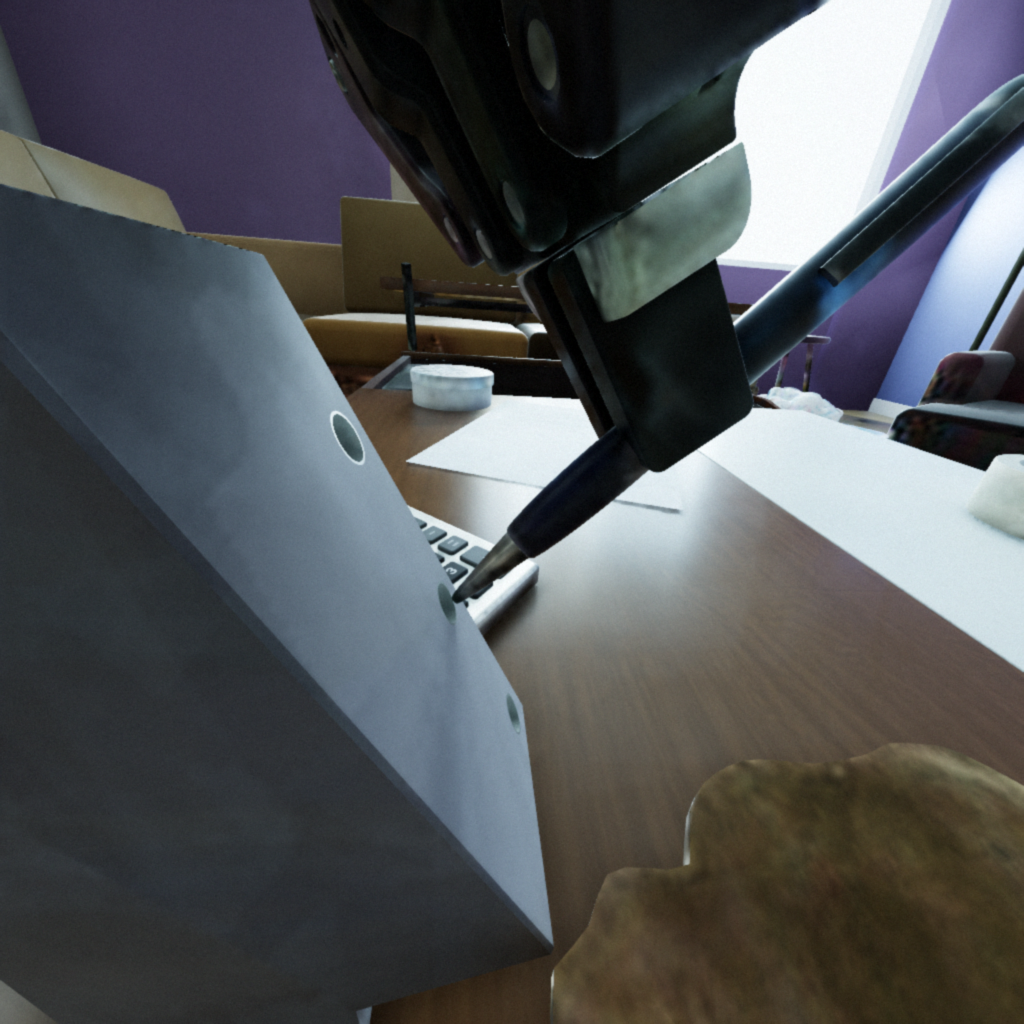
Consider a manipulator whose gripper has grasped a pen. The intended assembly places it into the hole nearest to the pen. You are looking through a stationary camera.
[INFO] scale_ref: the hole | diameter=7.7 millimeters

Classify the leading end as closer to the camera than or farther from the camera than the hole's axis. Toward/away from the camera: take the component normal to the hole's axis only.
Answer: Farther

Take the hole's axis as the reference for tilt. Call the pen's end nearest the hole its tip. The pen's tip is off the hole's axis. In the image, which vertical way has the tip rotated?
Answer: Down

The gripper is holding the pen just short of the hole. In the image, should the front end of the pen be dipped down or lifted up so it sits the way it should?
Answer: up

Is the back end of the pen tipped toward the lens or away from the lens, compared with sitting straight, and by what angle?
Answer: Toward the lens, 2°

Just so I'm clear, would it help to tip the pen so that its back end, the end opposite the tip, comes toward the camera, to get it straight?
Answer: No

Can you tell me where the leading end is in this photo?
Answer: x=453, y=601

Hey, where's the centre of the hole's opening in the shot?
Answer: x=447, y=602

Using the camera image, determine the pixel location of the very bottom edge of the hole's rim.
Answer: x=453, y=622

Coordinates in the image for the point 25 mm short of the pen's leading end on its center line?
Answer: x=550, y=516

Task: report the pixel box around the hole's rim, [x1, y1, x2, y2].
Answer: [438, 583, 455, 622]

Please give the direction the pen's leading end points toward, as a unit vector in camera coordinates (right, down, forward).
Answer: [-0.75, 0.66, 0.07]

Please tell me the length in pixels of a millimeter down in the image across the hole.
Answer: 5.4

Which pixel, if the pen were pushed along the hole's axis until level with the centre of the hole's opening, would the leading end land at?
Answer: x=451, y=601

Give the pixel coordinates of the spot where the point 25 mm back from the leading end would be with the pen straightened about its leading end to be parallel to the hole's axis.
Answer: x=573, y=555

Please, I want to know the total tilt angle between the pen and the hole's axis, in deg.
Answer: 20
